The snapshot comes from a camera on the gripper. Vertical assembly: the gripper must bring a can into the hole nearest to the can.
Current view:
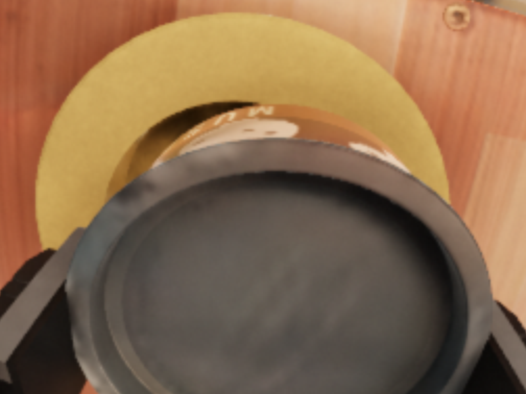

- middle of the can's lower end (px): (278, 251)
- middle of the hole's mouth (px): (236, 239)
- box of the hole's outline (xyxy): [103, 101, 374, 348]
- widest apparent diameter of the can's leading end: 294 px
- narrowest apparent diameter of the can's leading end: 256 px
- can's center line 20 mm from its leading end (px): (277, 311)
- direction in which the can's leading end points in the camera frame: [-0.02, -0.42, 0.91]
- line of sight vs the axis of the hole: 27°
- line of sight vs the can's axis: 31°
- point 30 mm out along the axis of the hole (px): (222, 312)
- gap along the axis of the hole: 14.8 mm
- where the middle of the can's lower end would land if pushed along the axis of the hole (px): (279, 221)
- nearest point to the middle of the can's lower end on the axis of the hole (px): (230, 271)
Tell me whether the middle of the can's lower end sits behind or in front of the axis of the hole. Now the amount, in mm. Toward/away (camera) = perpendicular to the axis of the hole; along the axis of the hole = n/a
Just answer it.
5.9 mm in front
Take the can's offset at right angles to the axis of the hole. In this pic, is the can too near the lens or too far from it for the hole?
Too near
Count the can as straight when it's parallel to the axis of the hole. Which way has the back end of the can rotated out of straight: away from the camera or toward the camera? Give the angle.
Away from the camera, 3°
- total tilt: 3°
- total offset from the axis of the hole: 11.2 mm
